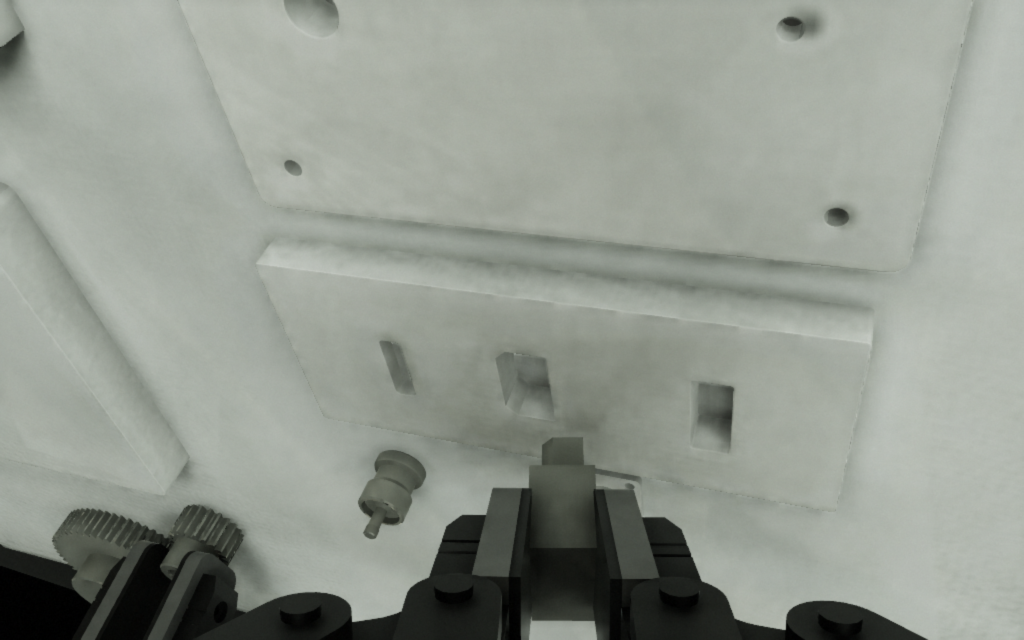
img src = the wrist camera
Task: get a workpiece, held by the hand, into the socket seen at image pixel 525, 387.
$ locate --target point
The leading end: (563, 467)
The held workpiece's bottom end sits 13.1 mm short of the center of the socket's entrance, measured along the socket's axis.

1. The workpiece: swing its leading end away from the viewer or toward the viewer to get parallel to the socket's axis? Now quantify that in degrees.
12° toward

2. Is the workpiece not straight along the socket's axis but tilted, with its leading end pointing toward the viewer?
No

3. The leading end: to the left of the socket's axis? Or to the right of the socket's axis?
Right

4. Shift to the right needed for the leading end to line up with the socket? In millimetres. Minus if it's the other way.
-12

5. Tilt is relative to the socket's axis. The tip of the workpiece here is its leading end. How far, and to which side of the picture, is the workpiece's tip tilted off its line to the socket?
13° to the left

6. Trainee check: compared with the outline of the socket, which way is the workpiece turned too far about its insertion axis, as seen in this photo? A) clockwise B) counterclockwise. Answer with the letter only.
A

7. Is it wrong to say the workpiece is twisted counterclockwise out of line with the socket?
Yes

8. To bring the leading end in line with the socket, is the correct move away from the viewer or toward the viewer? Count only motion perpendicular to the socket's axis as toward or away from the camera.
Toward

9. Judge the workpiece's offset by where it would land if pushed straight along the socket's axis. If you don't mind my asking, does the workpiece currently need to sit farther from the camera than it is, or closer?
closer

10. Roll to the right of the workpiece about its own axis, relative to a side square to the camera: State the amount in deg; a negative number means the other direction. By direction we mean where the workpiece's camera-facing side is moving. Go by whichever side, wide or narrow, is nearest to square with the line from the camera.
-1
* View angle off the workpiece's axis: 48°
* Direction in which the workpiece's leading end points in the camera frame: [0.04, -0.63, 0.77]
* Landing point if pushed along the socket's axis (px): (580, 414)
